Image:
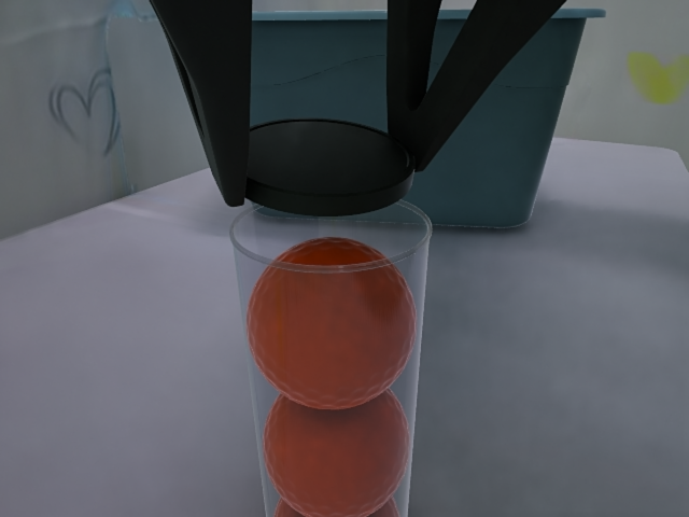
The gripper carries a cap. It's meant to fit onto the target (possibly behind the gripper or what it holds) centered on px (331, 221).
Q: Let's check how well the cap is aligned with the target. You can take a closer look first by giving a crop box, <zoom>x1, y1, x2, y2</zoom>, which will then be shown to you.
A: <zoom>130, 20, 550, 440</zoom>
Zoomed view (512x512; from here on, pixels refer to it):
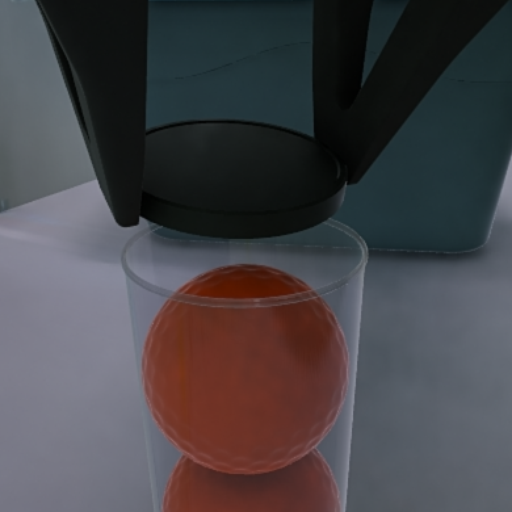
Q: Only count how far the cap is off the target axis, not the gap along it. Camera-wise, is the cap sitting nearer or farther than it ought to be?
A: farther
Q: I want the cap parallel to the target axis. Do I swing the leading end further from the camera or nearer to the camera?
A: Nearer
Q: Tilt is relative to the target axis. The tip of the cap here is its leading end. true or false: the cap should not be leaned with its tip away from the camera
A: true
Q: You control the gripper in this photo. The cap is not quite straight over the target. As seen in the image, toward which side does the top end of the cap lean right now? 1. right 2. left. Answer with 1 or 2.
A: 1
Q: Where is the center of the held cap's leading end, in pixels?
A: (231, 181)
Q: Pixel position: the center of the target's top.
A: (244, 244)
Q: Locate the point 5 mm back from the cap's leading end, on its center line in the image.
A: (232, 158)
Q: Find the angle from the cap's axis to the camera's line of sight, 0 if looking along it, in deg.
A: 65
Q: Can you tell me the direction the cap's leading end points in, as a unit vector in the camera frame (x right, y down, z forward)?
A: [-0.07, 0.81, 0.58]
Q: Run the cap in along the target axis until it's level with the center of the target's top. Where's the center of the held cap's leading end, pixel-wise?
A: (232, 216)
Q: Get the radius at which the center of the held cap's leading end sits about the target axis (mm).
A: 16.1
